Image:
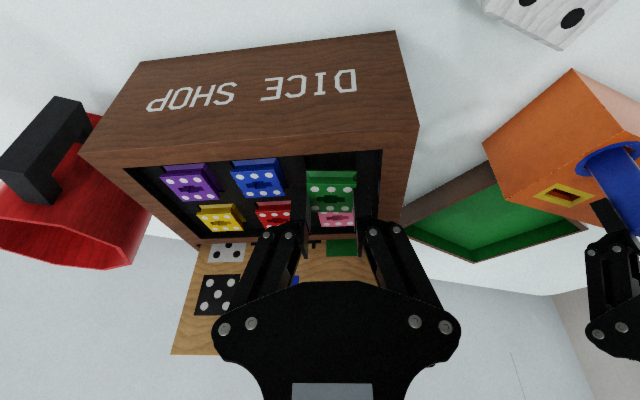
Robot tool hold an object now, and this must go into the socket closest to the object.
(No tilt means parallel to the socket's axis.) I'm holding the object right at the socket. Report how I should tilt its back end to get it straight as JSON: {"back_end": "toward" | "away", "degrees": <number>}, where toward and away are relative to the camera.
{"back_end": "away", "degrees": 3}

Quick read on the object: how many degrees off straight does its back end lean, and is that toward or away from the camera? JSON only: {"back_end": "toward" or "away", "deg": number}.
{"back_end": "toward", "deg": 3}

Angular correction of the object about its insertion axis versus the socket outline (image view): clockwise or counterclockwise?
counterclockwise

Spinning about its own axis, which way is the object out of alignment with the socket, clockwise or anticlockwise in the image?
It's out clockwise.

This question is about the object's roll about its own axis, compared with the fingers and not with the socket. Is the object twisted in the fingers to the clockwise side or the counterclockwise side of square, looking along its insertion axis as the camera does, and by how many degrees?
the clockwise side, 6 degrees

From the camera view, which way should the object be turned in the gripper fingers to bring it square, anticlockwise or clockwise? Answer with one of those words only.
anticlockwise
